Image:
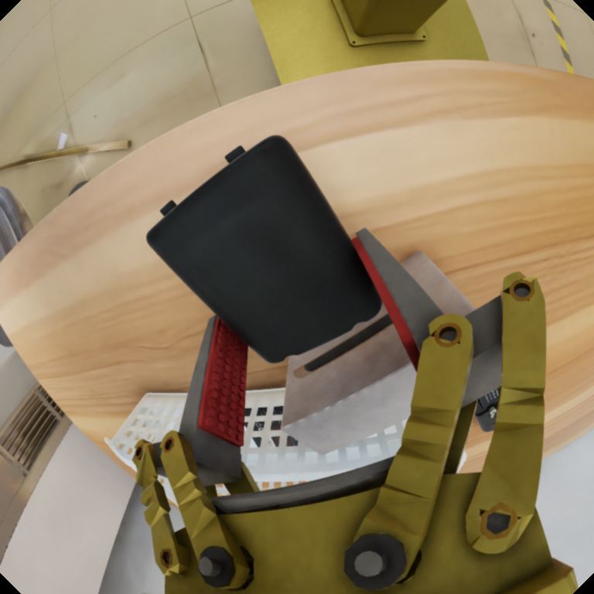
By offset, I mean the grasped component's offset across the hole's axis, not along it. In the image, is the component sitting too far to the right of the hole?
No
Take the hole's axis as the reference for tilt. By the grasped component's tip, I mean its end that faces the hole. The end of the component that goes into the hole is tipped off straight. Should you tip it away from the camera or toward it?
toward
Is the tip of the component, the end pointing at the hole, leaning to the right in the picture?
No
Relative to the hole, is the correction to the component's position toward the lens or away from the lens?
Away from the lens
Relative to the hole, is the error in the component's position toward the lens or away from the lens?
Toward the lens
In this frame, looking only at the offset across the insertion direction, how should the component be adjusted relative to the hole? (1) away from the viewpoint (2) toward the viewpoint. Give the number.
1
